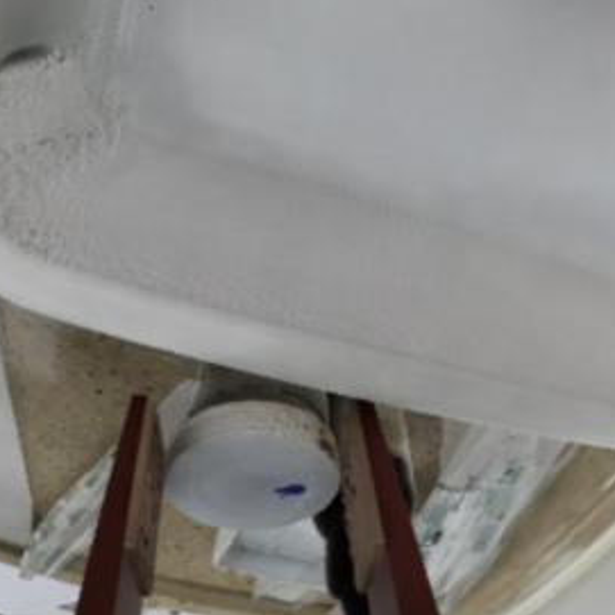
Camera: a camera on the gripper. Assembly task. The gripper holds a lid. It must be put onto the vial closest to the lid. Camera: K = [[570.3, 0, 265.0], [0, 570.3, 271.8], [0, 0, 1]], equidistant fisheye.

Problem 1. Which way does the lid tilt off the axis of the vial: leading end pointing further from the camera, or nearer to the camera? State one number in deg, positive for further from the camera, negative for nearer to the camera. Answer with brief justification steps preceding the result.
Leading end at (251, 457)
10 mm back along its center line: (252, 489)
If it were straight, that would be at (248, 488)
The difference has a component of 0.7 px further from the camera
At about 2.42 px/mm, that's 0.7 / 2.42 = 0.3 mm
Its rear end leans asin(0.3 / 10) = 2° that way, so its leading end points nearer to the camera
Final answer: -2
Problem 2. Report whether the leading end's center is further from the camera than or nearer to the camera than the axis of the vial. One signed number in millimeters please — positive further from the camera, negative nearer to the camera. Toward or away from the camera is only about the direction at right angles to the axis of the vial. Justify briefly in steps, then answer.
Leading end at (251, 457), vial at (256, 438)
Gap along the axis ≈ 9.7 mm
Pushed straight on, it lands at (254, 429)
Its miss has a component of 9.1 px nearer to the camera
Scale that way ≈ 2.48 px/mm
Offset = 9.1 / 2.48 = 3.7 mm
Final answer: -3.7
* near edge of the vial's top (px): (261, 386)
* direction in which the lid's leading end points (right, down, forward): [-0.04, -0.56, 0.83]
